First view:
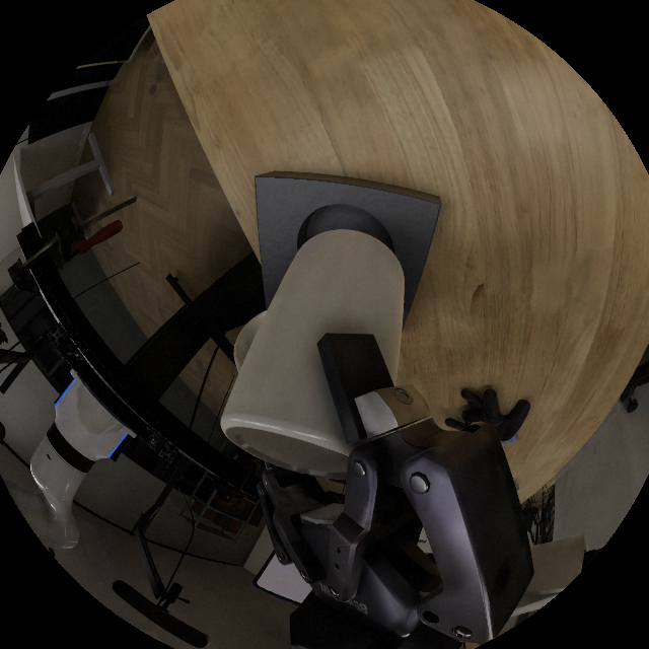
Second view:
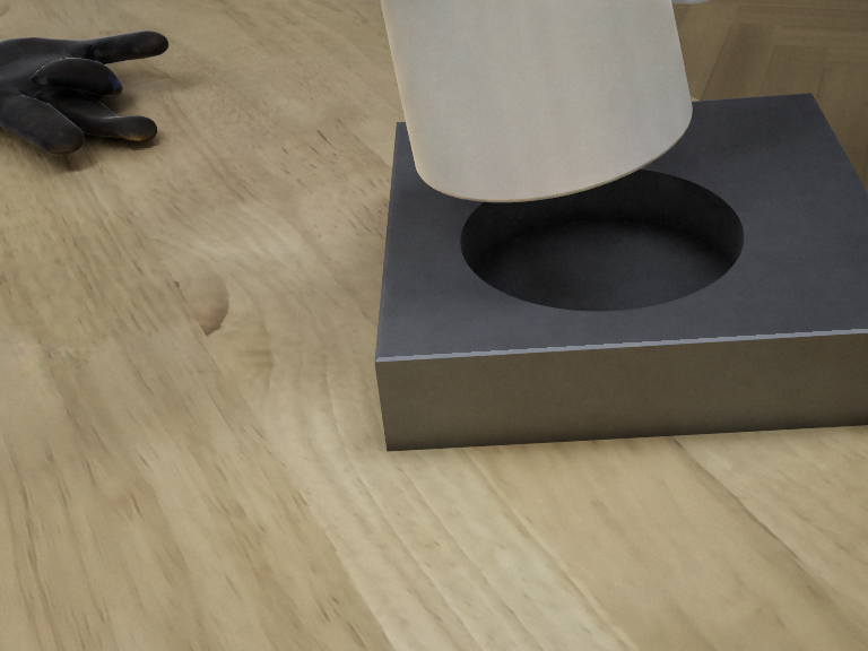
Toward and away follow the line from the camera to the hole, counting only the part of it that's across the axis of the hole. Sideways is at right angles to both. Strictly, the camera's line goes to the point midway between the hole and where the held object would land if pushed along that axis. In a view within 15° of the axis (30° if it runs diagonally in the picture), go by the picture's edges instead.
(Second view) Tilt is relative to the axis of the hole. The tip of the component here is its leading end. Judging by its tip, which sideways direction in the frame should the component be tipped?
Left
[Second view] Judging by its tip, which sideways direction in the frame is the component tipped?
Right
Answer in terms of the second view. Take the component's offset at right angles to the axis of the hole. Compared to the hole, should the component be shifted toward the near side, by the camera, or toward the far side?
Toward the near side, 4.3 mm.
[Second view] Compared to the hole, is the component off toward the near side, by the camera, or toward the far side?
Toward the far side, 4.3 mm.
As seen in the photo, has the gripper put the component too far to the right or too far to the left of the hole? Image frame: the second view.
It has put it too far to the left.
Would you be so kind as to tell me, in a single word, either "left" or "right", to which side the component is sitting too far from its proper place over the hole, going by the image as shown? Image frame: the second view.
left
